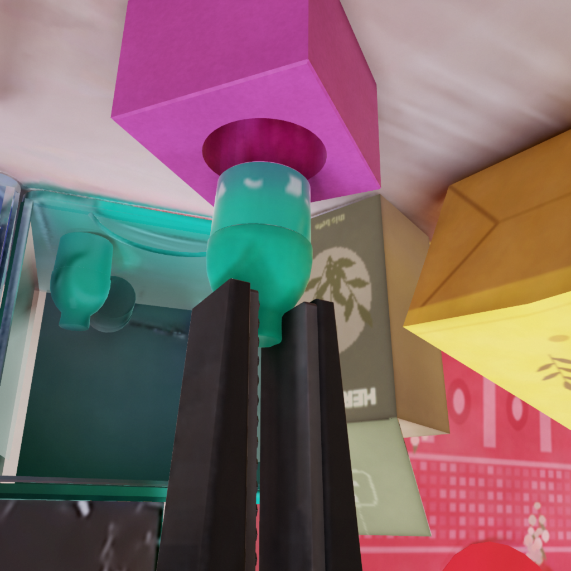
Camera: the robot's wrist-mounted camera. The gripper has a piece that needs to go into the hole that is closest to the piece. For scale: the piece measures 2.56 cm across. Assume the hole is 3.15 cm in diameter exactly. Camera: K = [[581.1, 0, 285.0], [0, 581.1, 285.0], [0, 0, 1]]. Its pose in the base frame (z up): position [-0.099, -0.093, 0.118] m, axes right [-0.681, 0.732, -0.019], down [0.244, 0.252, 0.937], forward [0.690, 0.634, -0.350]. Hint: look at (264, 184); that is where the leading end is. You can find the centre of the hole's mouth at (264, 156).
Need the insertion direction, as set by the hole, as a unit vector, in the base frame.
[0.00, 0.00, -1.00]
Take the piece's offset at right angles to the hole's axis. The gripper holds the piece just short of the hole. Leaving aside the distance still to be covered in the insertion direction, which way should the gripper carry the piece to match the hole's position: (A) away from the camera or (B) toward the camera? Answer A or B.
B
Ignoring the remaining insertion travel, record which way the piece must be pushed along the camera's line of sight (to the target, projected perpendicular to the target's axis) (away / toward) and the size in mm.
Toward, 2.8 mm
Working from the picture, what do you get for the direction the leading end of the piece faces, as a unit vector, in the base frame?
[-0.02, 0.02, -1.00]
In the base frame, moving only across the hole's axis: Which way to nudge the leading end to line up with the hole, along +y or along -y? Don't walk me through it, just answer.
-y
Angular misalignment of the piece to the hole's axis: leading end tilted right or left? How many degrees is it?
1° right
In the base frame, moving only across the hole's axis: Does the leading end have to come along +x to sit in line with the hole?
No
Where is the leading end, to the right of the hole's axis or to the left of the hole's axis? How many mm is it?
0.1 mm right
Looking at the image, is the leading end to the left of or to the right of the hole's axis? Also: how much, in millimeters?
0.1 mm right
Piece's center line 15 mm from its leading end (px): (260, 238)
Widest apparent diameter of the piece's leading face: 93 px
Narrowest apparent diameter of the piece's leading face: 47 px
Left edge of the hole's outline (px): (202, 153)
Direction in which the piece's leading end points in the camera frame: [0.04, -0.94, 0.35]
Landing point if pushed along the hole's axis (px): (264, 162)
